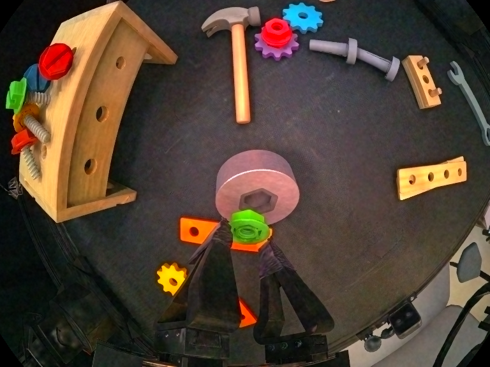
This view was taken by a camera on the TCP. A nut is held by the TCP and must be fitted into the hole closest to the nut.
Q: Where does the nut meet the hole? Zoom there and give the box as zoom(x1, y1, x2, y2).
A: zoom(190, 180, 290, 280)
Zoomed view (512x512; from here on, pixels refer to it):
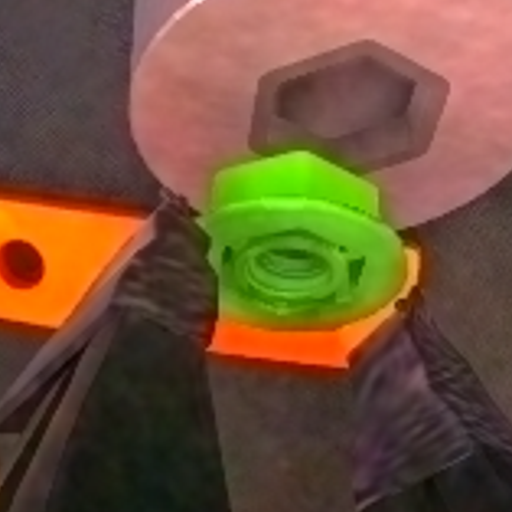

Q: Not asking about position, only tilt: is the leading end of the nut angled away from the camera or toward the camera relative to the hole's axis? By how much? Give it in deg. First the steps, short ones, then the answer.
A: Leading end at (291, 206)
10 mm back along its center line: (289, 260)
If it were straight, that would be at (296, 261)
The difference has a component of 0.5 px toward the camera
At about 3.76 px/mm, that's 0.5 / 3.76 = 0.1 mm
Its rear end leans asin(0.1 / 10) = 1° that way, so its leading end points away from the camera
=> Away, 1°

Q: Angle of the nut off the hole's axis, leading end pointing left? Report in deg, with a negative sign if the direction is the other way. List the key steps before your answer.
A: Leading end at (291, 206)
10 mm back along its center line: (289, 260)
If it were straight, that would be at (296, 261)
The difference has a component of 6.6 px left
At about 6.85 px/mm, that's 6.6 / 6.85 = 1.0 mm
Its rear end leans asin(1.0 / 10) = 6° that way, so its leading end points right
=> -6
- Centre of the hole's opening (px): (347, 117)
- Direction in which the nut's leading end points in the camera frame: [0.04, -0.68, 0.74]
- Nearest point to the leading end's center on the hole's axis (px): (359, 200)
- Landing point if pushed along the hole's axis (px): (284, 122)
